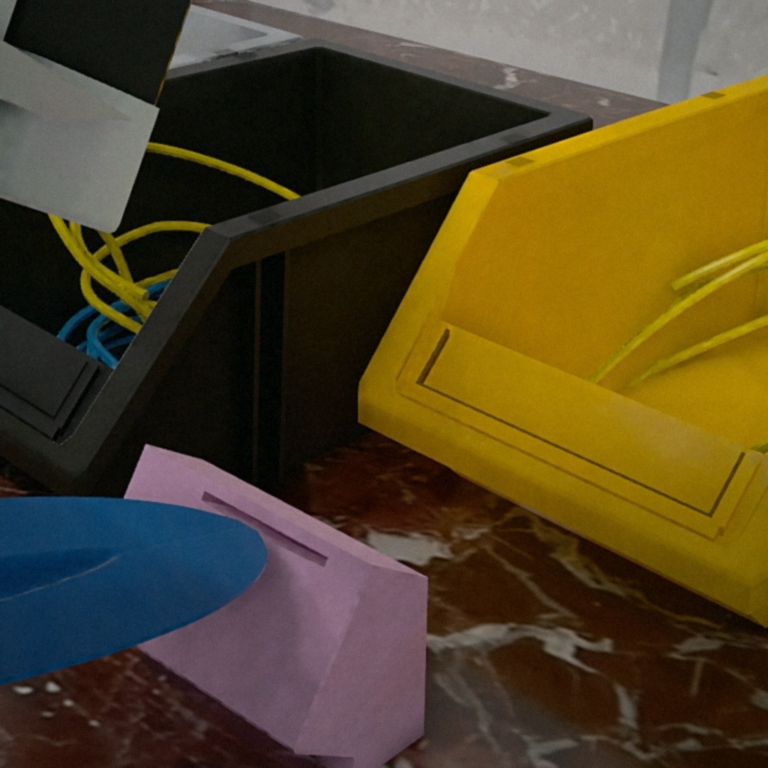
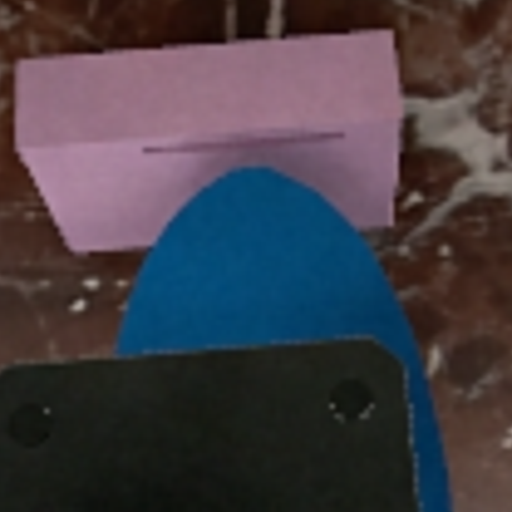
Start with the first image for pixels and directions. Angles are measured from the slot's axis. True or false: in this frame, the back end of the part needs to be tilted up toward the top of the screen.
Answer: True
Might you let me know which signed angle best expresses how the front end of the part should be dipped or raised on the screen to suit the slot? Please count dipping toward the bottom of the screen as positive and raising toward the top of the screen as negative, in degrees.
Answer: +18°
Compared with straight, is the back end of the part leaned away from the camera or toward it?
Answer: Away from the camera
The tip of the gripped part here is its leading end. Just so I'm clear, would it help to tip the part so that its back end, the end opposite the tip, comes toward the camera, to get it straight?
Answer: Yes
